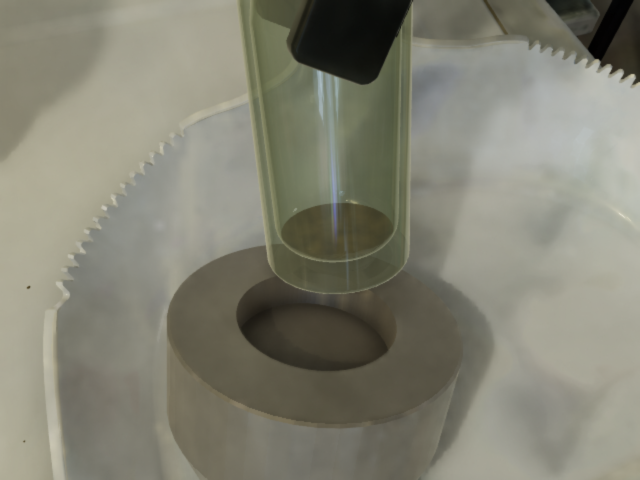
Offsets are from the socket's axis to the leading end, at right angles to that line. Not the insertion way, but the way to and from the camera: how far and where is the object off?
27.4 mm too far from the camera
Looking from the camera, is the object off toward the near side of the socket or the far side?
Far side
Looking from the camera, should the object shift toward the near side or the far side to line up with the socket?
Near side
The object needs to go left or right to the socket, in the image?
Left
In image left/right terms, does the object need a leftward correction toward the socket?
Yes
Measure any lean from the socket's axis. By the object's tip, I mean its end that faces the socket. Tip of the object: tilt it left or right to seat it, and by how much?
Left by 10°
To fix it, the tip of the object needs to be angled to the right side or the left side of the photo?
It needs to be angled to the left side.
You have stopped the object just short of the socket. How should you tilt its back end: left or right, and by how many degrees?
Right, 10°
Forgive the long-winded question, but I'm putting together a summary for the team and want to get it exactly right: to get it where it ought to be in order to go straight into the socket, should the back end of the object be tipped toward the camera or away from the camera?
Away
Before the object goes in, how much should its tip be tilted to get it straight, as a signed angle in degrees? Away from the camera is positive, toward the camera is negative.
-3°
